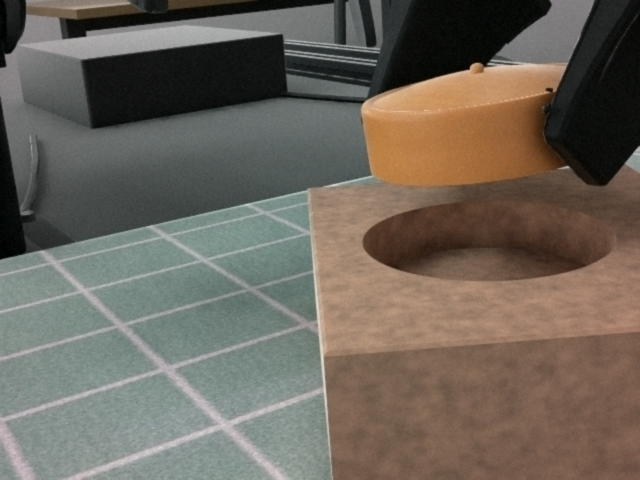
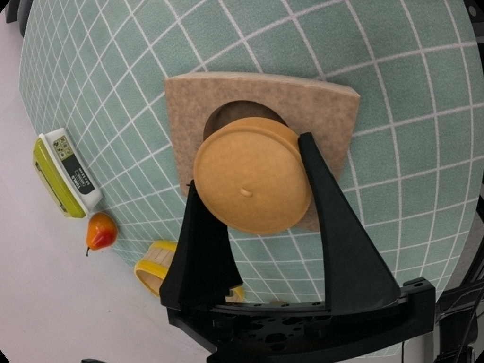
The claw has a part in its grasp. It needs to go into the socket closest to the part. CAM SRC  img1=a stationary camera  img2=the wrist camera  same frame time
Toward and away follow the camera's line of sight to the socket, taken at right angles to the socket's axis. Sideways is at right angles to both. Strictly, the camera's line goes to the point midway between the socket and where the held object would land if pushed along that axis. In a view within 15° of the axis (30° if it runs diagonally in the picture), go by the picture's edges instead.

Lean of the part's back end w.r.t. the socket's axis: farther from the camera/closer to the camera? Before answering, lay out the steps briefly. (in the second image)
If it were straight, the part would be seen about 36° from end-on
It's seen about 30° from end-on
Its back end leans 36 - 30 = 6° closer to the camera, so its leading end points farther from the camera
Answer: Closer
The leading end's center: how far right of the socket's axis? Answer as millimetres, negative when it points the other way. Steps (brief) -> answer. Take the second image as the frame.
Leading end at (257, 172), socket at (246, 148)
Gap along the axis ≈ 18.1 mm
Pushed straight in, it lands at (266, 157)
Its miss has a component of 21.2 px right
Scale that way ≈ 1.58 px/mm
Offset = 21.2 / 1.58 = 13.4 mm
Answer: 13.4
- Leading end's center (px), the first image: (487, 153)
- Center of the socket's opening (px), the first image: (486, 236)
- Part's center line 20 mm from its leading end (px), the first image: (477, 77)
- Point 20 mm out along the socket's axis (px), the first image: (485, 159)
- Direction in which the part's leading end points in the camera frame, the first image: [0.17, 0.95, 0.28]
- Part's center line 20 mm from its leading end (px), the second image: (247, 190)
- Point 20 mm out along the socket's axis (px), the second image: (234, 163)
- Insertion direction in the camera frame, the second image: [0.35, -0.55, 0.76]
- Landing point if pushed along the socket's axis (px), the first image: (487, 219)
